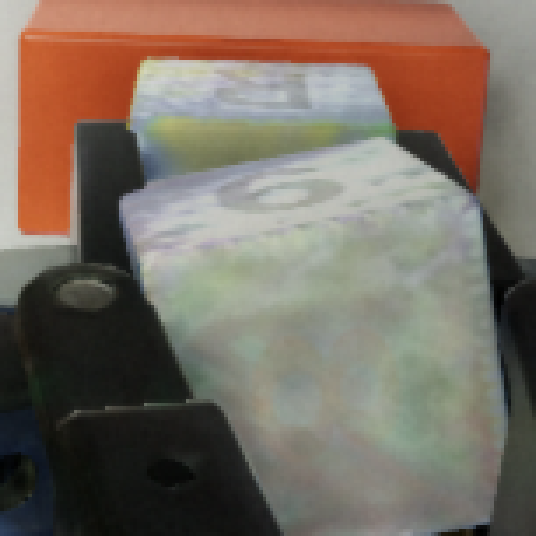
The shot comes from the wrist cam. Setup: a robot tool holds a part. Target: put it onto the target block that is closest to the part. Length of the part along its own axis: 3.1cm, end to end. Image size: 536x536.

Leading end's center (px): [270, 294]
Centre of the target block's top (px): [257, 248]
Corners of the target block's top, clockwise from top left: [126, 117], [400, 126], [383, 376], [122, 364]
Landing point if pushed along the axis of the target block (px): [267, 263]
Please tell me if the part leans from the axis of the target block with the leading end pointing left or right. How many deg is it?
8 degrees left
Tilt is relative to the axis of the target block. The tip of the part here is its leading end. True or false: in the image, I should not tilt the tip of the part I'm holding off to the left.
True
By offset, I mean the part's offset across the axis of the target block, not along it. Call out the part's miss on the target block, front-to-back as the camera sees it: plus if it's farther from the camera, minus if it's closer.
+1.8 mm
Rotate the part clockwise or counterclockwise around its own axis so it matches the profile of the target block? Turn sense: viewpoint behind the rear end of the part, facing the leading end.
Clockwise
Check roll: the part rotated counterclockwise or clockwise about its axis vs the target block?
Counterclockwise
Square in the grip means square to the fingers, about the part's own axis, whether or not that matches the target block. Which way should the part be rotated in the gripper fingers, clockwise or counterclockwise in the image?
Clockwise
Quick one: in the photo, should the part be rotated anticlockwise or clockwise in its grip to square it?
It should be rotated clockwise in its grip.
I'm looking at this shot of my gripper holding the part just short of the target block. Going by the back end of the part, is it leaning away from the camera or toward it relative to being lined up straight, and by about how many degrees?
Toward the camera, 5°
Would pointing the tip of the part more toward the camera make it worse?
No
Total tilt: 10 degrees
